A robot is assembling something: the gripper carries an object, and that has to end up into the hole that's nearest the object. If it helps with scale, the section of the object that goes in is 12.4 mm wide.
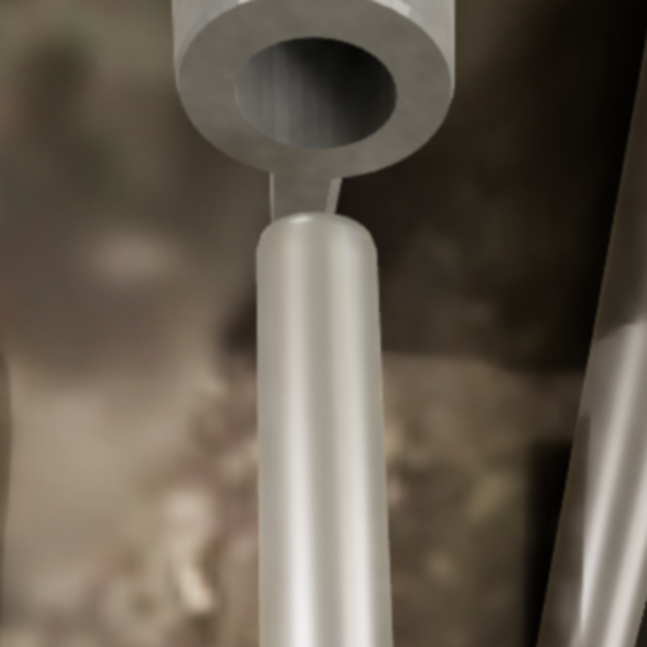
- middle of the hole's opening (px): [316, 97]
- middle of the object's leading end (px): [316, 241]
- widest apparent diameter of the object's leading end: 121 px
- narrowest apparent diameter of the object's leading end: 67 px
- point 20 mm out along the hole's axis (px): [321, 363]
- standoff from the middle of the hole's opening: 8.7 mm
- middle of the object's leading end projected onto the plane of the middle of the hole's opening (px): [313, 128]
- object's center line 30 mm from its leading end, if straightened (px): [324, 602]
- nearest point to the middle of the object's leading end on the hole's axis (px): [318, 215]
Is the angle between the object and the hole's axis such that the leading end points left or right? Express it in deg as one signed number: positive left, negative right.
0.2
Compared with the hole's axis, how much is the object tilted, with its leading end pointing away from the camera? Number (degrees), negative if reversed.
0.8
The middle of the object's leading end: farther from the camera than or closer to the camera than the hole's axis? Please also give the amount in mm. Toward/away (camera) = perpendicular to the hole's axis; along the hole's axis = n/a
farther, 3.9 mm
